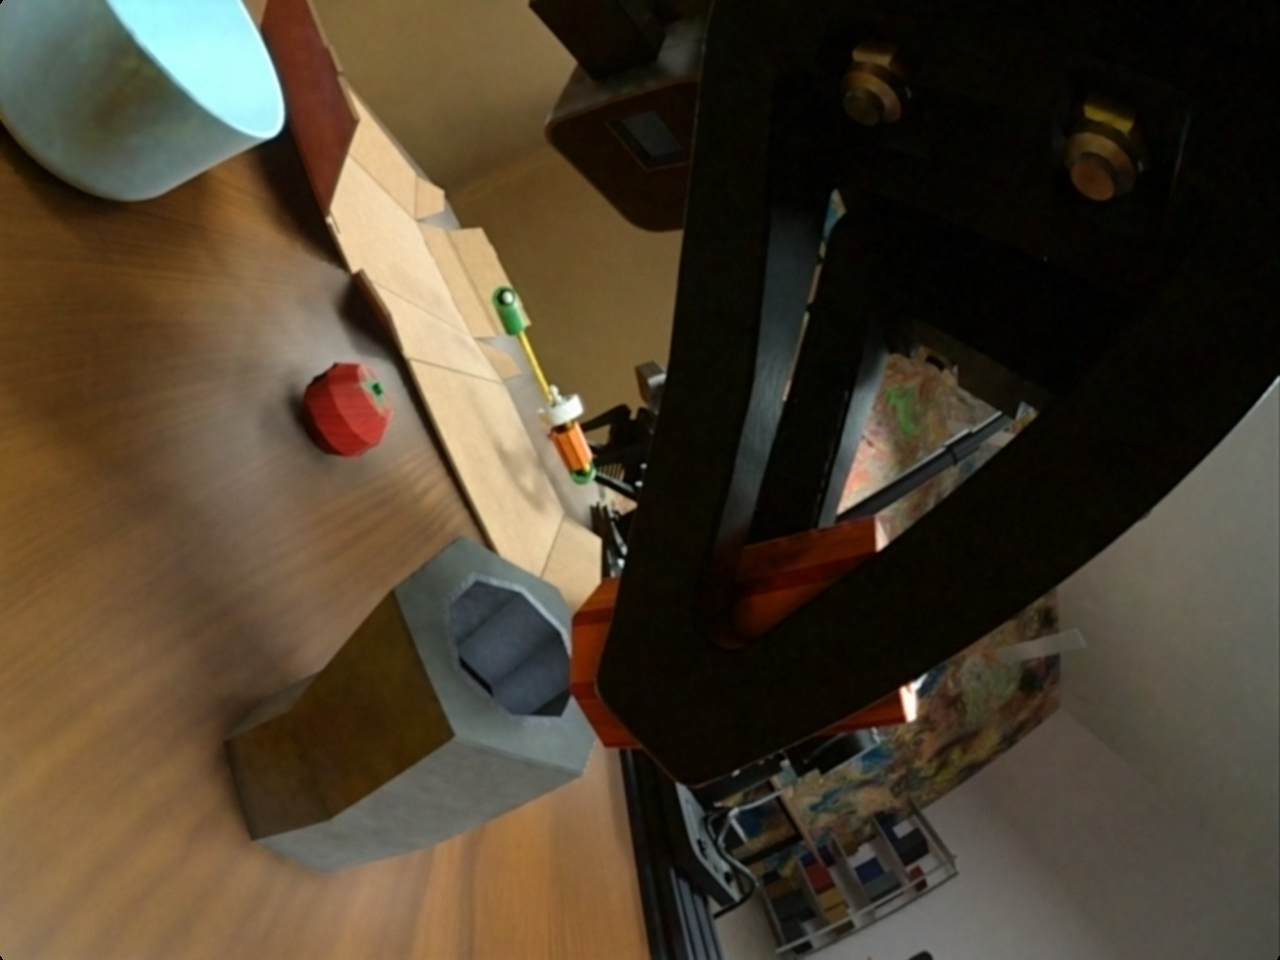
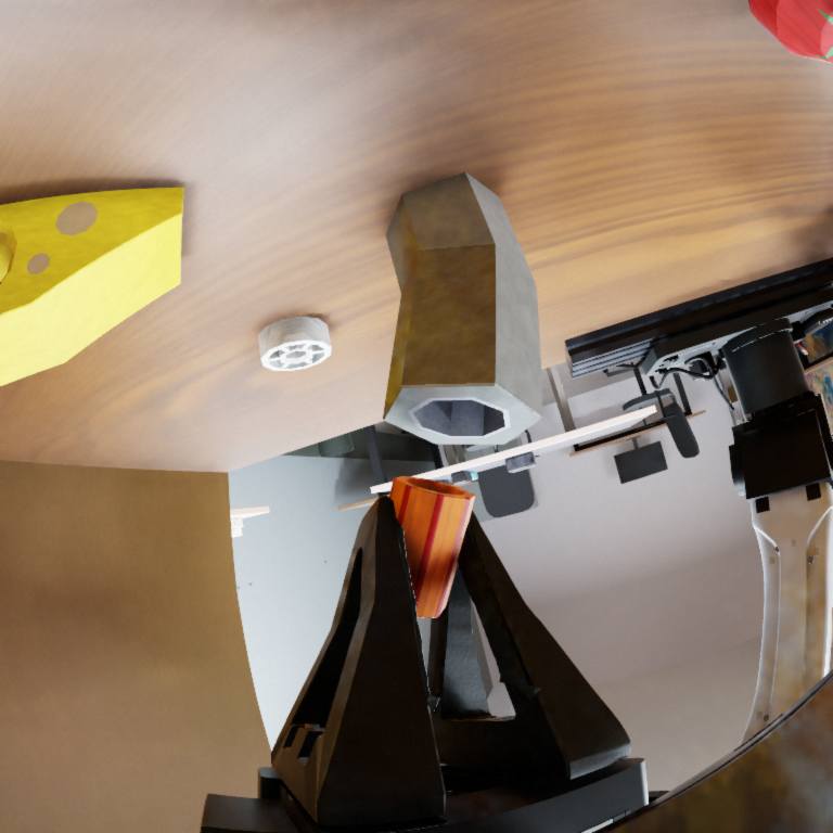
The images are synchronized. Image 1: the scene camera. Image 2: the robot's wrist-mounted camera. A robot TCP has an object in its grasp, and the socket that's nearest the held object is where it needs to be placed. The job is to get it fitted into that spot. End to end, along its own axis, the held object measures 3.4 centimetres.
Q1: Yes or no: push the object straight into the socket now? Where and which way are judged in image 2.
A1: No. Tilt the object's back end 9 degrees right and 23 degrees towards the camera, pivoting on its leading end. Move the object 5 mm right and 10 mm towards the camera. Then guide it straight in.
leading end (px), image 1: (622, 665)
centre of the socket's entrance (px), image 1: (516, 647)
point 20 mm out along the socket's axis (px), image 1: (610, 572)
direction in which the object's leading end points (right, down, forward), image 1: [-0.85, 0.26, 0.46]
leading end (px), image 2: (435, 486)
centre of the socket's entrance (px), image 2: (460, 419)
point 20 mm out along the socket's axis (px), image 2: (454, 496)
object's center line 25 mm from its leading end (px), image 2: (414, 572)
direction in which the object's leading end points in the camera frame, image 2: [0.23, -0.97, 0.00]
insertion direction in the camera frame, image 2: [0.10, -0.91, 0.40]
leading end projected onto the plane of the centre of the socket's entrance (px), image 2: (440, 432)
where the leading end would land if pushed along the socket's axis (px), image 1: (545, 717)
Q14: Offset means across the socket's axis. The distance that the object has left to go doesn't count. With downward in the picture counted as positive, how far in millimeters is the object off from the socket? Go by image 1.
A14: +11 mm
